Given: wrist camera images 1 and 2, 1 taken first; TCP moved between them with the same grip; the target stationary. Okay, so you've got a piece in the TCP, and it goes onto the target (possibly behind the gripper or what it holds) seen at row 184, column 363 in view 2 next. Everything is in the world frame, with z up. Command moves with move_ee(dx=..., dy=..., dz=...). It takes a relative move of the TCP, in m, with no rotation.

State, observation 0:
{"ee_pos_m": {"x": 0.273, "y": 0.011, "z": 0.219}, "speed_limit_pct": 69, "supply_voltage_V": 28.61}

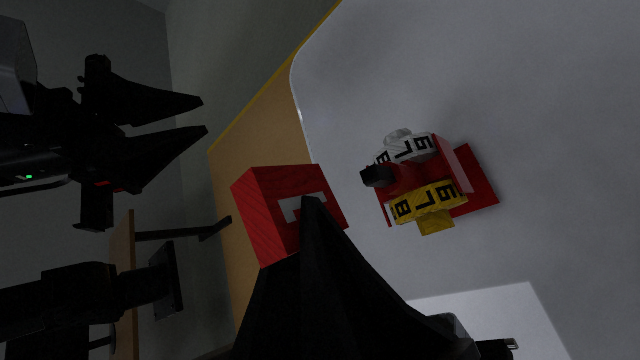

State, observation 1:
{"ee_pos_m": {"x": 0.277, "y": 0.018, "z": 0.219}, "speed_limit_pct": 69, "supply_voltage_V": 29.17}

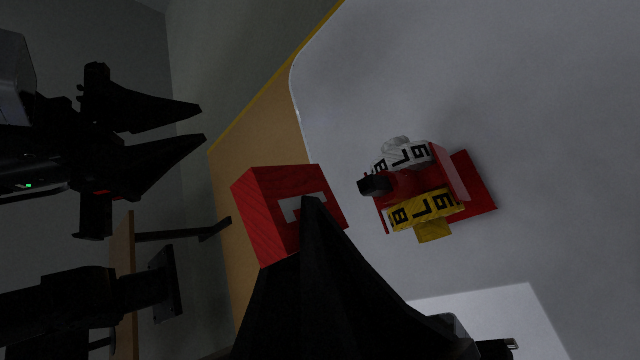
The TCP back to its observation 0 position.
move_ee(dx=-0.004, dy=-0.007, dz=0.000)
